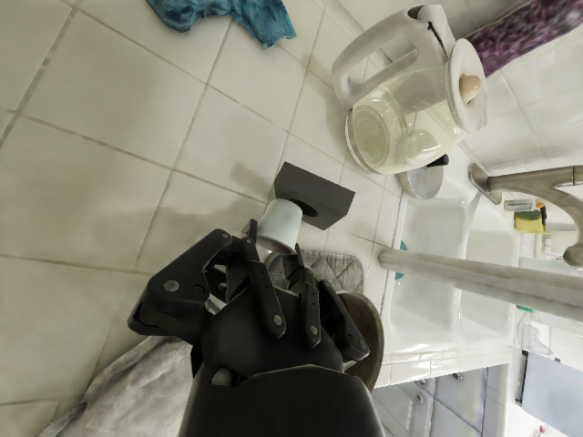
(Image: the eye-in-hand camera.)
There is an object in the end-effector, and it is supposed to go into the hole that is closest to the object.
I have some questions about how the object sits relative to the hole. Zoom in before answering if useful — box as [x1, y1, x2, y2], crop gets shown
[240, 150, 360, 270]
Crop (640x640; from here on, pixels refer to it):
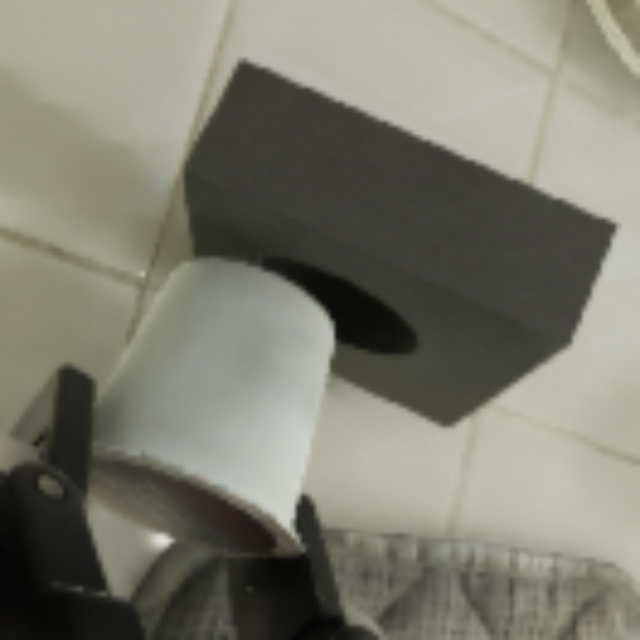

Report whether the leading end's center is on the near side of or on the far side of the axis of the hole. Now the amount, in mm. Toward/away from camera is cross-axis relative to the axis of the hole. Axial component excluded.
Unclear from this view: probably between 9.0 mm to the near side and 6.0 mm to the far side. A closer look or another angle would help.

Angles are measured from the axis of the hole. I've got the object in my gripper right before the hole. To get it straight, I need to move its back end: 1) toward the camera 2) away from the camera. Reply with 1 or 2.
2

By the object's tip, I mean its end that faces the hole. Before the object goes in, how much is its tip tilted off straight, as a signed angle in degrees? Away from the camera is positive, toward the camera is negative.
+11.9°

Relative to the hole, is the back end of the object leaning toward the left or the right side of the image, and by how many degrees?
Toward the right side, 4.3 degrees

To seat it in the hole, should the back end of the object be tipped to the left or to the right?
left
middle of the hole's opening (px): (326, 307)
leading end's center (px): (252, 308)
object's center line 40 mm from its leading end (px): (181, 485)
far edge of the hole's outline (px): (312, 330)
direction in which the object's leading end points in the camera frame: [0.32, -0.85, 0.42]
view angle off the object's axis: 62.6°
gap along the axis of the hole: 7.2 mm
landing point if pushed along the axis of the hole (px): (267, 278)
